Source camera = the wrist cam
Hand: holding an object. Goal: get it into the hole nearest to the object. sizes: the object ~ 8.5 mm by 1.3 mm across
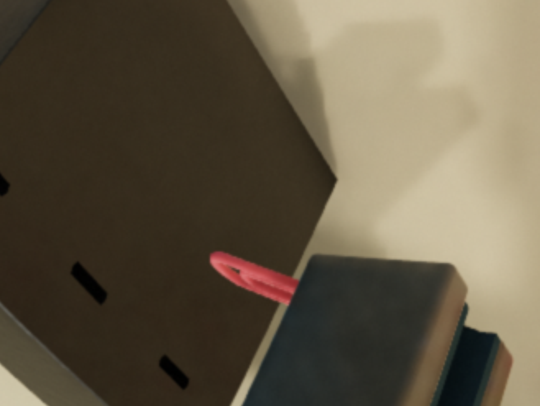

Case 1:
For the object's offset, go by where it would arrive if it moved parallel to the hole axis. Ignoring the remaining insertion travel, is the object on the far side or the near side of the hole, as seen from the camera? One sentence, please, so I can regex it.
It is on the far side.
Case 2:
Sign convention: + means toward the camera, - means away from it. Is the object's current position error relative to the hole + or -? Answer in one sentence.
The error is -.
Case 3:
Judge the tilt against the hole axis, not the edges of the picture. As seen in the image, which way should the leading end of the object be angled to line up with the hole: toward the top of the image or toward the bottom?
bottom
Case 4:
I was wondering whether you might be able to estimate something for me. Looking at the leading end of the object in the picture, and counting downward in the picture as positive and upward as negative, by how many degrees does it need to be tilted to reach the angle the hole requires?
+12°
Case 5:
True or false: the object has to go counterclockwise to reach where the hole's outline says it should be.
False.
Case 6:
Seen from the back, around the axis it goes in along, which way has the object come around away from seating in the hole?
Counterclockwise
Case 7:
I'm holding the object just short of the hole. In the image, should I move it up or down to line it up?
down
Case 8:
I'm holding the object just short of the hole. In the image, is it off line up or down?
up
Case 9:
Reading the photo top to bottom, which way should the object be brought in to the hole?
Toward the bottom
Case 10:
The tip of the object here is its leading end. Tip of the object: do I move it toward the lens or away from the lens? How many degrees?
Toward the lens, 6°
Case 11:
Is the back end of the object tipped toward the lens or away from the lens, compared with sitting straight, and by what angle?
Toward the lens, 6°
